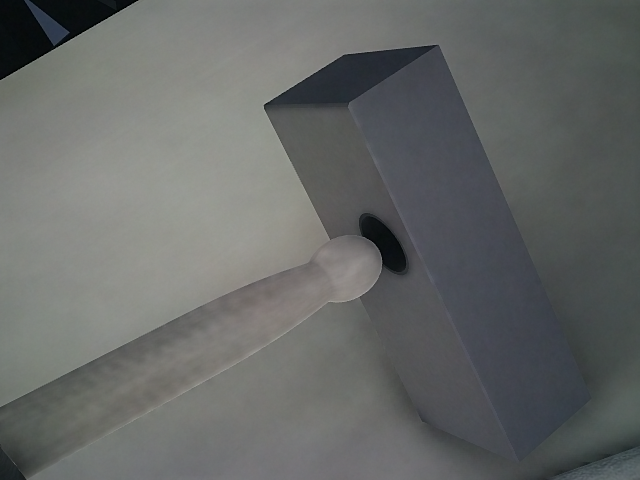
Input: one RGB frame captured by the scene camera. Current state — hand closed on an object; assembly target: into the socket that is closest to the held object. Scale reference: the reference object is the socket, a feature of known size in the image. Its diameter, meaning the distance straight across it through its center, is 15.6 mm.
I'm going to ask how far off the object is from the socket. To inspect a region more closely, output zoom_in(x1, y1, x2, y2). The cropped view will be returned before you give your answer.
zoom_in(160, 120, 450, 410)
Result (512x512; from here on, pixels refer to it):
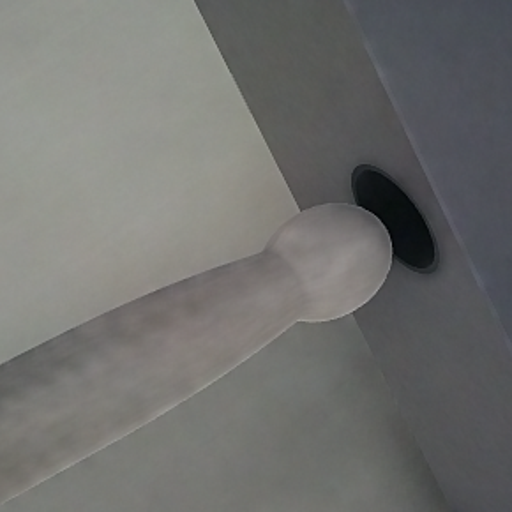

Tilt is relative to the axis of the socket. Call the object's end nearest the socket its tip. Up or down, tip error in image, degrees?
Down 7°

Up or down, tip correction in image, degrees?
Up 7°

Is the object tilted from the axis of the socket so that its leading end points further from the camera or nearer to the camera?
Further

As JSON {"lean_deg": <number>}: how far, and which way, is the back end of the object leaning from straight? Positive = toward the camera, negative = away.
{"lean_deg": 10}

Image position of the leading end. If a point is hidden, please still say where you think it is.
[380, 233]

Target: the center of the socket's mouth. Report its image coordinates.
[394, 219]

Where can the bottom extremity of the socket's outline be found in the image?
[428, 266]

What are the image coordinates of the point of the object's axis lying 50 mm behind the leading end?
[71, 396]

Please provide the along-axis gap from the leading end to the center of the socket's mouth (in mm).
2.7 mm

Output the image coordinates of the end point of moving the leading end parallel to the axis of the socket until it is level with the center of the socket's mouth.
[395, 222]

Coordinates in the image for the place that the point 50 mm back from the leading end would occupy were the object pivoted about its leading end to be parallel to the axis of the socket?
[79, 451]

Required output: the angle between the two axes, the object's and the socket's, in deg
12°
